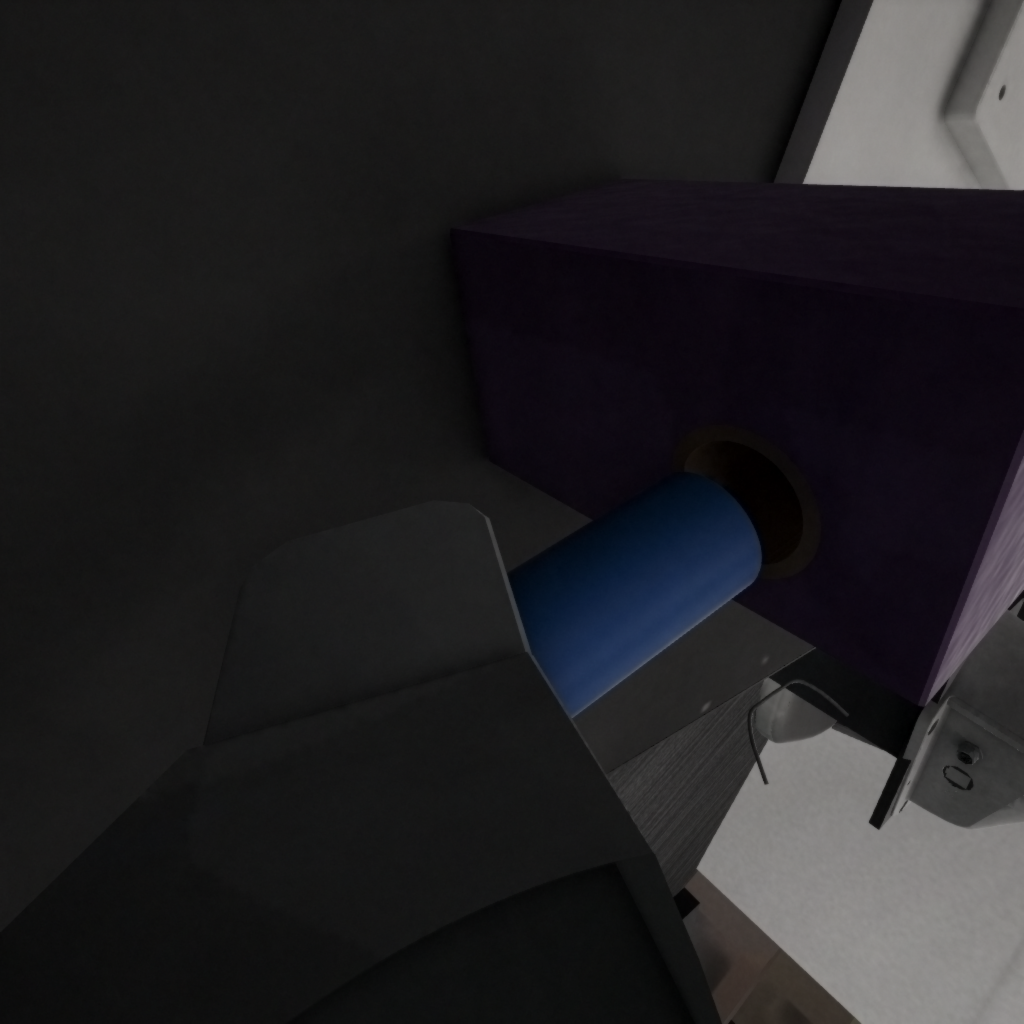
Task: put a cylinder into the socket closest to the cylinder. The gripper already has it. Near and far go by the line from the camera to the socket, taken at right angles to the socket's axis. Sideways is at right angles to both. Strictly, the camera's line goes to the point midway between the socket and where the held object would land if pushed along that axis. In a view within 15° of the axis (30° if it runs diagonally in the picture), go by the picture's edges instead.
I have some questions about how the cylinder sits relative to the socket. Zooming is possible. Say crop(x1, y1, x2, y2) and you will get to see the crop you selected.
crop(490, 270, 980, 760)
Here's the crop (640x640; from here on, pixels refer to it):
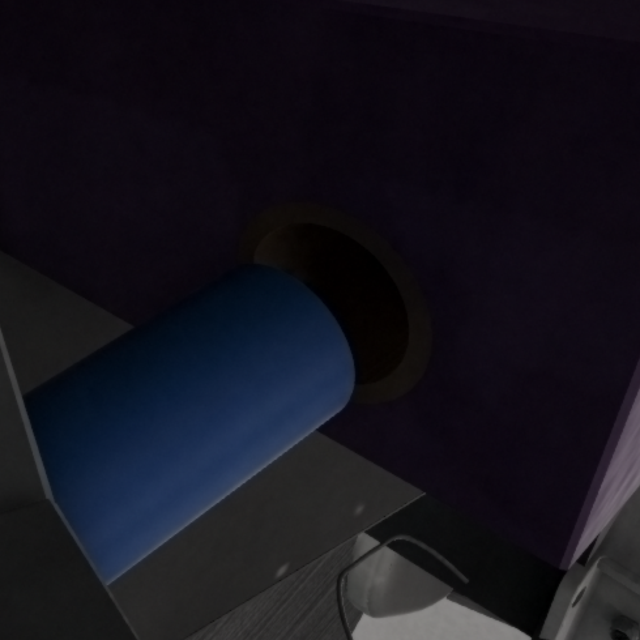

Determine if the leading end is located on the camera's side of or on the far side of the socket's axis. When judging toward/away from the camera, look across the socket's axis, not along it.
camera's side

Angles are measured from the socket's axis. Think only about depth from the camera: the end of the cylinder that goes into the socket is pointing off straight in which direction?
Toward the camera

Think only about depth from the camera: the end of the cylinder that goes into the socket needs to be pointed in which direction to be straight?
Away from the camera

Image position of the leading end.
[286, 335]

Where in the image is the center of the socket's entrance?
[323, 305]

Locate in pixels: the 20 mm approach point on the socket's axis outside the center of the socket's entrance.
[174, 408]

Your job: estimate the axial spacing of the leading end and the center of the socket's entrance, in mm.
8

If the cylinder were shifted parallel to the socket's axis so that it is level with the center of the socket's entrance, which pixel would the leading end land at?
[343, 296]

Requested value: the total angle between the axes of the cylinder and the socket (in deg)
5.0
